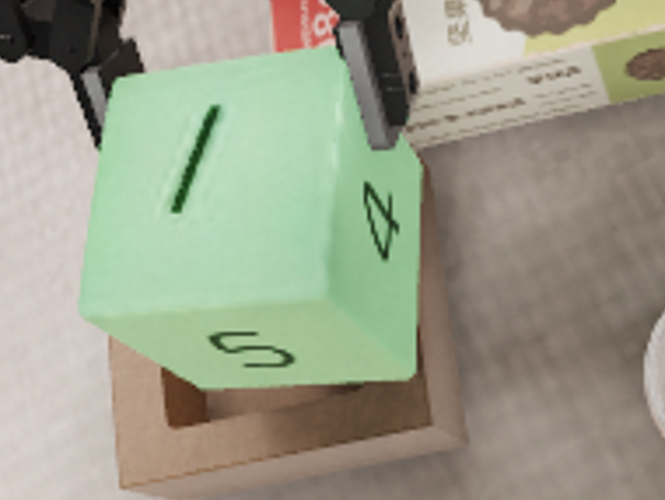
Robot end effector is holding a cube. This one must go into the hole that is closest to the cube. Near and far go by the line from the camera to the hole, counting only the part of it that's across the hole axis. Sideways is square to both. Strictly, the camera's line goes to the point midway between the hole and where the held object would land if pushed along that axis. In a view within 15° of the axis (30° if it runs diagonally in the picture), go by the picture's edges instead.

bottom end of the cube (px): x=309, y=274
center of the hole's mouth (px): x=250, y=306
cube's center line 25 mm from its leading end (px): x=275, y=243
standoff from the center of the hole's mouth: 22.9 mm
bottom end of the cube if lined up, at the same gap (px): x=218, y=287
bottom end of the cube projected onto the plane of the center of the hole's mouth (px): x=337, y=295
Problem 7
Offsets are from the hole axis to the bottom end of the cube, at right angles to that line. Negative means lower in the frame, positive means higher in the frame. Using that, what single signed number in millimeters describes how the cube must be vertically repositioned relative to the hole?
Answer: -18.3 mm
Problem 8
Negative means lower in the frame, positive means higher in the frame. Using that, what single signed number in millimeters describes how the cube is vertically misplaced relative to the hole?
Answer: +18.3 mm
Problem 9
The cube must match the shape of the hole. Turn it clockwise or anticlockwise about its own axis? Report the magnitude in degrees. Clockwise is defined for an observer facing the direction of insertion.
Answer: 9° anticlockwise
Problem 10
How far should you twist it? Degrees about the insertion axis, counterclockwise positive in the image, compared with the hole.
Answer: +9
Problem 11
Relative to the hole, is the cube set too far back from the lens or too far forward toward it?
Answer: Too far forward toward the lens, 25.2 mm.
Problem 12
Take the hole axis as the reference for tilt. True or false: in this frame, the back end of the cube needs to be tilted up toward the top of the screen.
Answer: False
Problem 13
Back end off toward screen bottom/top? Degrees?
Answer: Toward screen top, 4°
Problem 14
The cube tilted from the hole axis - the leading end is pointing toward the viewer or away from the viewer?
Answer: toward
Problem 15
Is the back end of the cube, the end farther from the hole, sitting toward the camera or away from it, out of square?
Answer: Away from it
